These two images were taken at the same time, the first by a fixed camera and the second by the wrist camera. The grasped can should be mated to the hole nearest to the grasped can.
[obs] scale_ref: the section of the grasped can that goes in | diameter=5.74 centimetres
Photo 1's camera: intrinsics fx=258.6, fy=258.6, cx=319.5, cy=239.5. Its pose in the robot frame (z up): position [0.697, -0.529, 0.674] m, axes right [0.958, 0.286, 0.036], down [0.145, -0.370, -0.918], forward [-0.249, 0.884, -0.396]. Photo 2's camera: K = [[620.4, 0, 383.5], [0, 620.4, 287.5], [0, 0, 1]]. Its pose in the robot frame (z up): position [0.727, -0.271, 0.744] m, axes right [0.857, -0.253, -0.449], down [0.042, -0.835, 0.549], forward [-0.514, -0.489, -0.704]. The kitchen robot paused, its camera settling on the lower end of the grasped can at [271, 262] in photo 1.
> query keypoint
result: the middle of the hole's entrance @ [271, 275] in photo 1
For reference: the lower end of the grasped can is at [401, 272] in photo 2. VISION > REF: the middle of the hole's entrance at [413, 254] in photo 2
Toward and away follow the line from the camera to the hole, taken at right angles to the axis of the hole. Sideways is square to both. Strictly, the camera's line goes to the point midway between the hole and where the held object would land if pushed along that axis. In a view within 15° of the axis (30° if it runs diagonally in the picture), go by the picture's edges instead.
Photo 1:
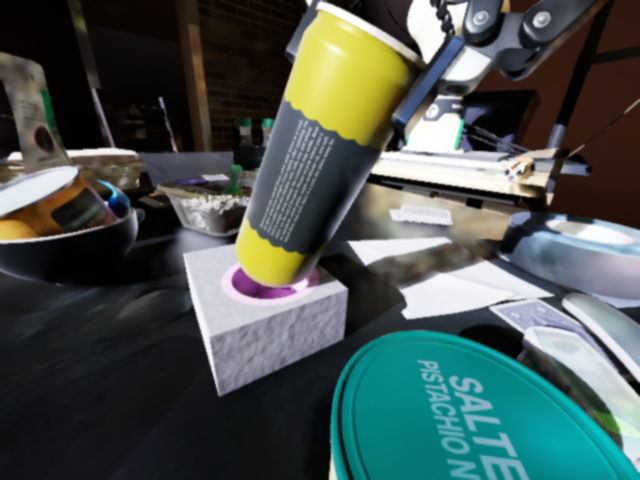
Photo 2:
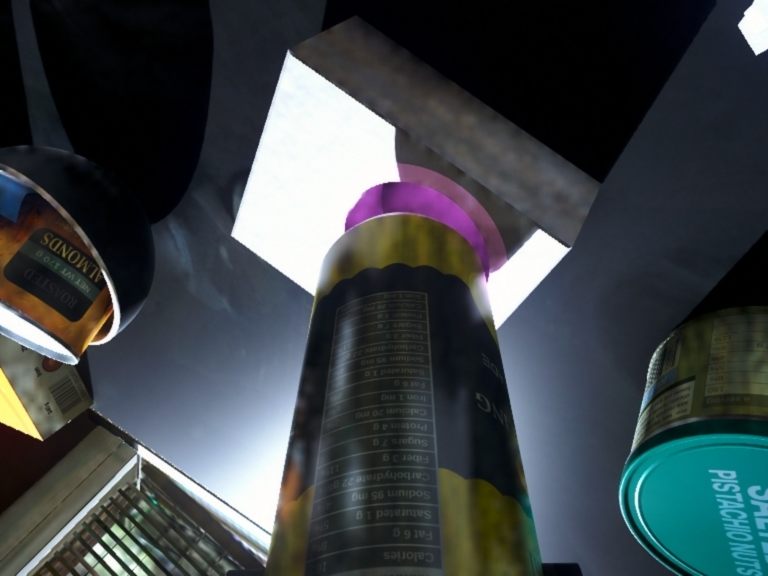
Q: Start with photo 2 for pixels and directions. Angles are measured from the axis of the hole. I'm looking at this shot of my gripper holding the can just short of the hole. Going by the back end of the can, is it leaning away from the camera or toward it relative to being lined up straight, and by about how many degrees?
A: Toward the camera, 15°
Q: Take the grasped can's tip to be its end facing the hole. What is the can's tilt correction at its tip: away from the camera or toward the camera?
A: The tip needs 15° toward the camera.
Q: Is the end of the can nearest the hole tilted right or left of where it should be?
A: left
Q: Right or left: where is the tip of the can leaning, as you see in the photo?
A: left
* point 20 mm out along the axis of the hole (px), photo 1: [270, 252]
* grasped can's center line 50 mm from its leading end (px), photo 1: [296, 208]
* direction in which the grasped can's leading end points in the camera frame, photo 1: [-0.42, 0.73, 0.54]
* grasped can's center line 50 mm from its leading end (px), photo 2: [402, 369]
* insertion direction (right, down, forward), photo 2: [0.45, -0.55, 0.70]
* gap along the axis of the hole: 12.1 mm
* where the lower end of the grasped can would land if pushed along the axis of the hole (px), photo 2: [415, 255]
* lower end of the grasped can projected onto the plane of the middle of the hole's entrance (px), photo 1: [272, 276]
